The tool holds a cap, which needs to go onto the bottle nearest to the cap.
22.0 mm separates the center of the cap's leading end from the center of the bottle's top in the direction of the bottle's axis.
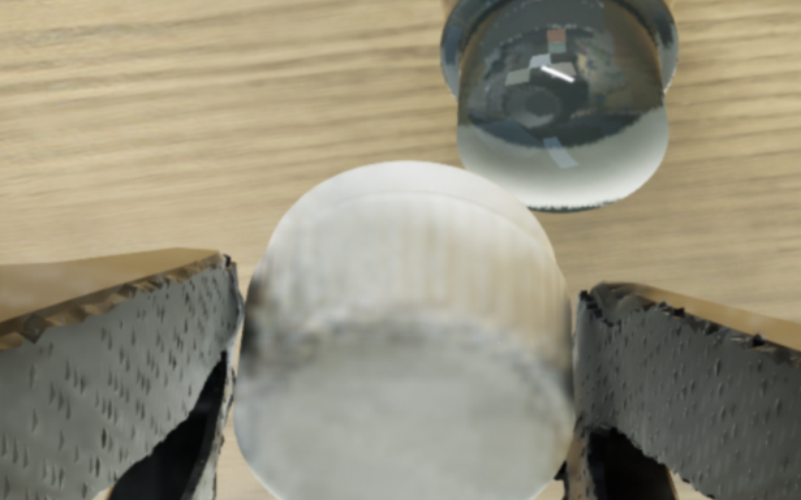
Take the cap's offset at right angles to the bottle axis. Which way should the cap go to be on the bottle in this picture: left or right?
right
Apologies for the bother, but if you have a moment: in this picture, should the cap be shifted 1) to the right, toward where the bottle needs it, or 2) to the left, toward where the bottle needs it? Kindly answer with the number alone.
1
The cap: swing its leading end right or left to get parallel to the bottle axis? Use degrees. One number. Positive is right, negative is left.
2
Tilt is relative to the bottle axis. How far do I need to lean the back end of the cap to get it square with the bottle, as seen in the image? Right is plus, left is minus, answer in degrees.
-2°
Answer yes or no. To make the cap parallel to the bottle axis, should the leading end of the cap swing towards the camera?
yes
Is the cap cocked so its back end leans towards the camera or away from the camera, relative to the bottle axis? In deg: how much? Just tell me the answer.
towards, 9 degrees
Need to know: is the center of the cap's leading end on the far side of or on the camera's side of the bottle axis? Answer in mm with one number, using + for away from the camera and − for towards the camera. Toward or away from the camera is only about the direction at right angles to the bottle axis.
-1.0
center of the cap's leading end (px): (411, 278)
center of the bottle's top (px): (562, 140)
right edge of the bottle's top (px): (668, 142)
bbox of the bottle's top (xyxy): [455, 57, 668, 213]
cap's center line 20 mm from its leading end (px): (404, 429)
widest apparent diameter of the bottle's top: 213 px
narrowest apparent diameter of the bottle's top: 156 px
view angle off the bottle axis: 42 degrees
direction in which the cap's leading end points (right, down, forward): [-0.03, -0.60, 0.80]
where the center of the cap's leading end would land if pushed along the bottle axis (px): (424, 130)
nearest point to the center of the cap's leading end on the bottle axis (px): (567, 288)
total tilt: 10 degrees
